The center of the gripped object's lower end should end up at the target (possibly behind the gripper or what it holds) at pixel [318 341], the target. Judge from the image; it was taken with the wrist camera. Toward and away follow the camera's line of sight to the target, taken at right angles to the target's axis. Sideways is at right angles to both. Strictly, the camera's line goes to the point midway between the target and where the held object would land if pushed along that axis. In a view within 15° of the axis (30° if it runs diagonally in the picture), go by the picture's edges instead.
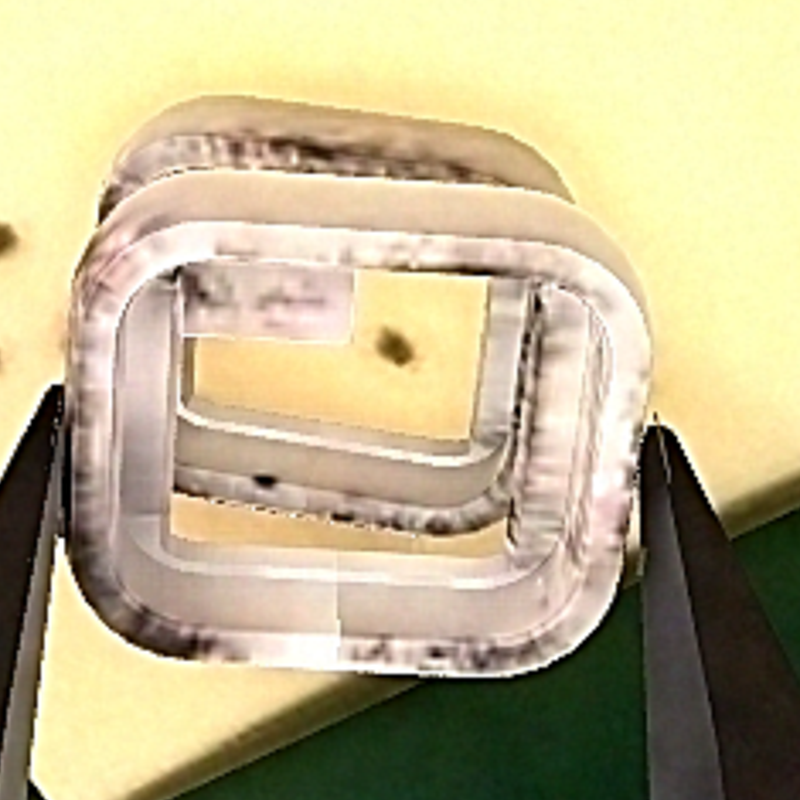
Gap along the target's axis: 17.6 mm
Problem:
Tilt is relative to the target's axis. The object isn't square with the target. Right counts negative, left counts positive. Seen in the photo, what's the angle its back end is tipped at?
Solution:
-11°
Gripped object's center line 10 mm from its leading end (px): (354, 451)
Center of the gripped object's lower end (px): (350, 402)
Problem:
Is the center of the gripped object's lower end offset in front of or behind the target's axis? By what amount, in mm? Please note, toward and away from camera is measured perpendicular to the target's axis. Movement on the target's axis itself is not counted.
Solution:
In front, 4.7 mm
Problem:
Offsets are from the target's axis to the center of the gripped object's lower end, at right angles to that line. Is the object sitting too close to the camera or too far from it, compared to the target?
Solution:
Too close
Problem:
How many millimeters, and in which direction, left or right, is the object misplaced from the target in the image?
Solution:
5.0 mm, right
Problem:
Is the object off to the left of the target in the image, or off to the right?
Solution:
It's off to the right.
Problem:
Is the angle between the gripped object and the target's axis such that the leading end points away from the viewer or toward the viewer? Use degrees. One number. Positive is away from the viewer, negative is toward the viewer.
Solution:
+7
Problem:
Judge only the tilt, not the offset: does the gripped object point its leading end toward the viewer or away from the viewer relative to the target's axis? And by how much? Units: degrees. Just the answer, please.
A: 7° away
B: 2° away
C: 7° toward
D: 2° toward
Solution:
A
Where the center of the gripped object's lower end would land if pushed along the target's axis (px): (381, 323)
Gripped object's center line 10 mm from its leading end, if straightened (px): (328, 454)
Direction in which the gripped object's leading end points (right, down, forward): [-0.02, -0.31, 0.95]
